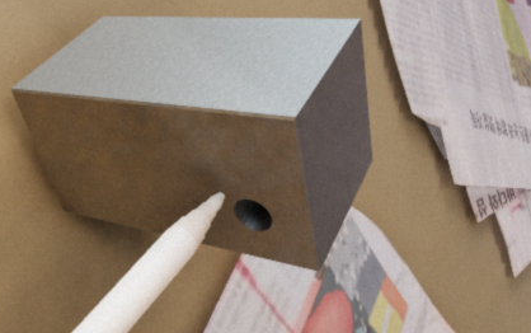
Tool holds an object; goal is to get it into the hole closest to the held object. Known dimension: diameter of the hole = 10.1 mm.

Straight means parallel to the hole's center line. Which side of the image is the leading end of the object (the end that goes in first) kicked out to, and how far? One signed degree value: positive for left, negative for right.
-5.1°

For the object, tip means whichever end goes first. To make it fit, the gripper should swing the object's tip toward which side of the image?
Left

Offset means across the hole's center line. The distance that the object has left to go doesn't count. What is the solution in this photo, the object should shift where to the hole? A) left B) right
B

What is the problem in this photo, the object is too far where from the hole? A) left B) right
A

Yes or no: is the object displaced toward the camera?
Yes

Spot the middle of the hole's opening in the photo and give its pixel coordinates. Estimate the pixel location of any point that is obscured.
(252, 215)

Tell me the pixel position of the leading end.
(222, 194)

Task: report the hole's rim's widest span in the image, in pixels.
42 px

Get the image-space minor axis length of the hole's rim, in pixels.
26 px

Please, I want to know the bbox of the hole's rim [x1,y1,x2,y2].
[233, 199, 272, 231]

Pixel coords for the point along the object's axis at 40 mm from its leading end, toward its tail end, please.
(117, 312)

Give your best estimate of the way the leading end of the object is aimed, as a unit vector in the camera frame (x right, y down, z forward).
[0.57, -0.52, 0.63]

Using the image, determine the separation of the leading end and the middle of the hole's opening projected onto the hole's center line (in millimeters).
2.1 mm

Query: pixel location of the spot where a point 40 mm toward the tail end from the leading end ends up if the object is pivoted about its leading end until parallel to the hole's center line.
(132, 322)

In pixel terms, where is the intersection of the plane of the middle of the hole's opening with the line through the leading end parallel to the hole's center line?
(226, 188)
